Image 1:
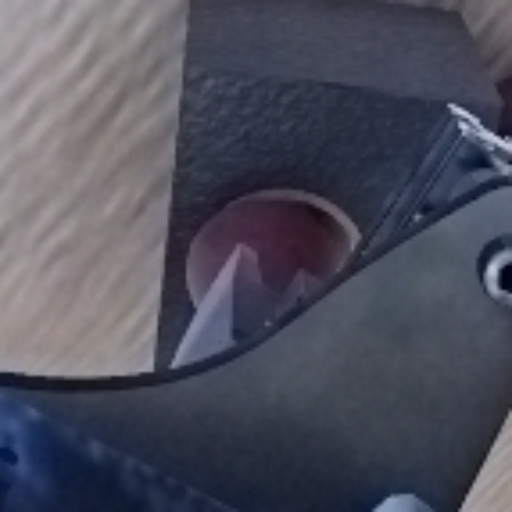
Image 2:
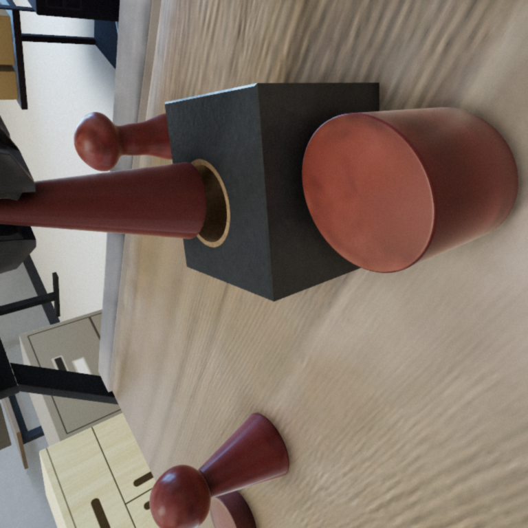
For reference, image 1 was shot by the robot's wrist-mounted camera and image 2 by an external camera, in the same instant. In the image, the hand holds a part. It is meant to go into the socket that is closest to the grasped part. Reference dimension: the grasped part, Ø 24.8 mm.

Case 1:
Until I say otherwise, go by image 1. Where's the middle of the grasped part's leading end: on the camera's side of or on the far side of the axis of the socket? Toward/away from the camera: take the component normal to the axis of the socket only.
Camera's side
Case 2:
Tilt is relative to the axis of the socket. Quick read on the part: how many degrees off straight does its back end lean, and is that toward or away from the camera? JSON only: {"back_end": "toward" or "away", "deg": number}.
{"back_end": "toward", "deg": 8.0}
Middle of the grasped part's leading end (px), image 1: (262, 270)
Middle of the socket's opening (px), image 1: (280, 268)
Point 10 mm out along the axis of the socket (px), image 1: (282, 296)
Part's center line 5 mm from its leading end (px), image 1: (263, 280)
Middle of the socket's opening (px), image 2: (204, 204)
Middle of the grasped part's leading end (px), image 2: (187, 201)
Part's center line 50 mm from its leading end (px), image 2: (14, 204)
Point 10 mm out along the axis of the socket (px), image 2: (177, 209)
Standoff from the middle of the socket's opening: 0.44 cm
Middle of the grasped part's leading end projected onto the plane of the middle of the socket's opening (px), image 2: (199, 199)
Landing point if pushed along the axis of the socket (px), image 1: (262, 258)
